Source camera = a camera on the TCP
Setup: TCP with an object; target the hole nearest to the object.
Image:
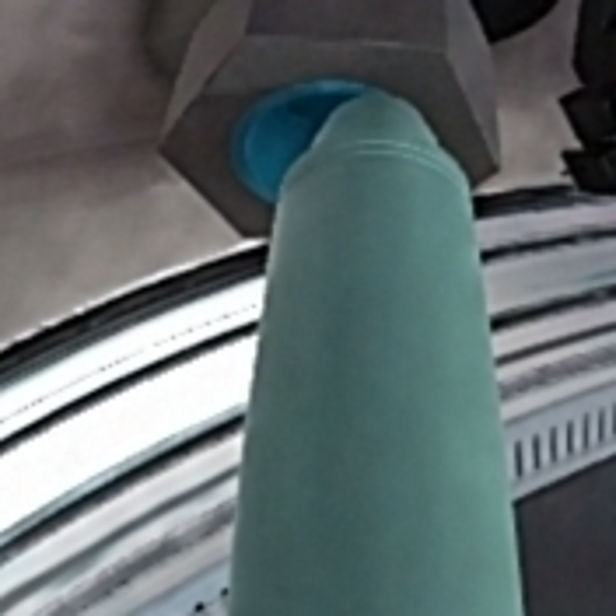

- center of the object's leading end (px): (375, 129)
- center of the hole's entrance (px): (329, 152)
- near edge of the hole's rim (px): (333, 92)
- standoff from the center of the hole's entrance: 3.0 mm
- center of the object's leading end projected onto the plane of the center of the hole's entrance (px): (375, 120)
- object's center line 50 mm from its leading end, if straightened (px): (365, 322)
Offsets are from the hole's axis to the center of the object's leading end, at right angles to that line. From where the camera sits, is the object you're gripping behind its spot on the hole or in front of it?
In front
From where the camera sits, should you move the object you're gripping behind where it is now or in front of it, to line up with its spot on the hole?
Behind
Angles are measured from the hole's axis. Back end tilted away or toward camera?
toward
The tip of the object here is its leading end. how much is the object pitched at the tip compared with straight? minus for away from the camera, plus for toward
-9°
